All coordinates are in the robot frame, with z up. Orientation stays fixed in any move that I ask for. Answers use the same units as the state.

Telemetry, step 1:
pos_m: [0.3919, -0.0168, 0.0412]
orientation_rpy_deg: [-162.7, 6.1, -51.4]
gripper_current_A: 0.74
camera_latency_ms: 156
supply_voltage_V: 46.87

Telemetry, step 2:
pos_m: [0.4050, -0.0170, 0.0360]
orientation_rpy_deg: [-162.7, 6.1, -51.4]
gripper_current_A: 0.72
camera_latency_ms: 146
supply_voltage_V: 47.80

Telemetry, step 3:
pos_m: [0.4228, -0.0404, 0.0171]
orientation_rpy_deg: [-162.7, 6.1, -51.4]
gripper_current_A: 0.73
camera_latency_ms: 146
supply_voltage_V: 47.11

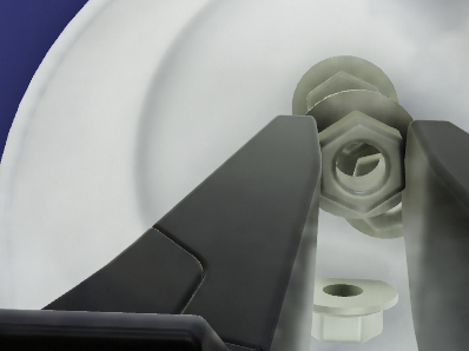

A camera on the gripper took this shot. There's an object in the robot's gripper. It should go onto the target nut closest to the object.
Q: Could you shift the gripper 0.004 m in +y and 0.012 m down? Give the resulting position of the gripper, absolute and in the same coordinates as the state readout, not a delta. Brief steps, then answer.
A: Now at [0.4228, -0.0404, 0.0171]
Move by [0.0000, 0.0040, -0.0120]
x: 0.4228 + 0.0000 = 0.4228
y: -0.0404 + 0.0040 = -0.0364
z: 0.0171 - 0.0120 = 0.0051
Answer: [0.4228, -0.0364, 0.0051]
